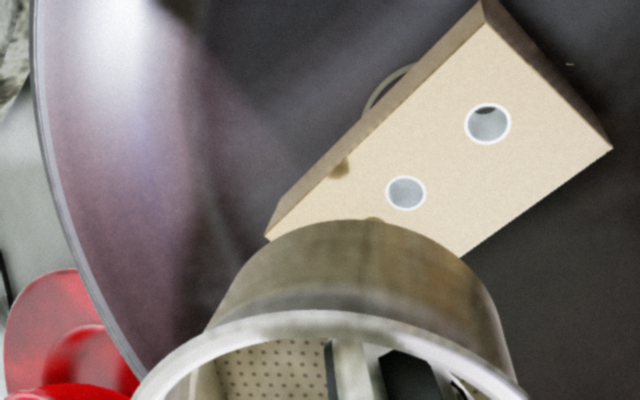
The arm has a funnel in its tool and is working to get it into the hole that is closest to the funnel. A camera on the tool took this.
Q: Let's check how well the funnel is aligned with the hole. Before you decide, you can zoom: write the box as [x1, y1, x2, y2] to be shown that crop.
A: [240, 130, 450, 340]
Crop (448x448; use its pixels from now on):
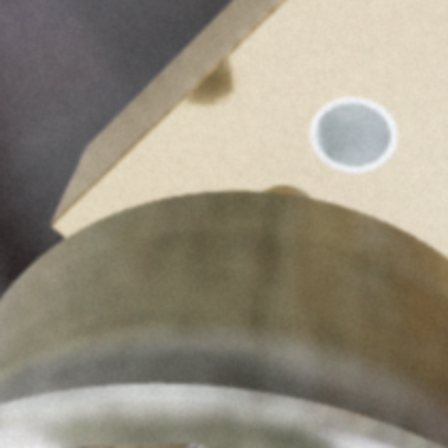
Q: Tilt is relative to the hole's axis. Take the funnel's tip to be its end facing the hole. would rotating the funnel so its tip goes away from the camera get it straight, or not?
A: no
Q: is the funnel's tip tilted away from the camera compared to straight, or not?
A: yes
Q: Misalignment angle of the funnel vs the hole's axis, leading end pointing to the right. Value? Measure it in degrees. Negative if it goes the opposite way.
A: -2
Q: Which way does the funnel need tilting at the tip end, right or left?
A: Right
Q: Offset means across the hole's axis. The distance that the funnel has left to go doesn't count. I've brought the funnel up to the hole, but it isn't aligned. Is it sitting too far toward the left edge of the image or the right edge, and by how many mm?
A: The left edge, 8 mm
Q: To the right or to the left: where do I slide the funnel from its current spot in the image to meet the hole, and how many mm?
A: To the right, 8 mm
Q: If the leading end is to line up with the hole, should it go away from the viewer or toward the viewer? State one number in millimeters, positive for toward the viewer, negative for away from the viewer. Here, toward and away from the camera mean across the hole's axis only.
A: +6
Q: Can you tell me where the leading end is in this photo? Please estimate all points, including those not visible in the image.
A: [283, 217]
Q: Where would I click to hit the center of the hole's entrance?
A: [353, 135]
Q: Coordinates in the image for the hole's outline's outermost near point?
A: [358, 103]
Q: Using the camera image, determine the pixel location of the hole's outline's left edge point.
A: [316, 129]
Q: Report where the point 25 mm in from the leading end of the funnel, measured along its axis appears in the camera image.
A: [271, 305]
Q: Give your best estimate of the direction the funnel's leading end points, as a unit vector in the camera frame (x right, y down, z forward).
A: [0.14, -0.38, 0.91]
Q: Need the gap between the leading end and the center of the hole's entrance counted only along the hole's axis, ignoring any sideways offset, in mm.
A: 15
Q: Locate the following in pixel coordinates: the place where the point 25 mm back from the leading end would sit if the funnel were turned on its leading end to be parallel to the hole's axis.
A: [261, 331]
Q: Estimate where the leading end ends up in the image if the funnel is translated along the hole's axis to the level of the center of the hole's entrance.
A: [294, 162]
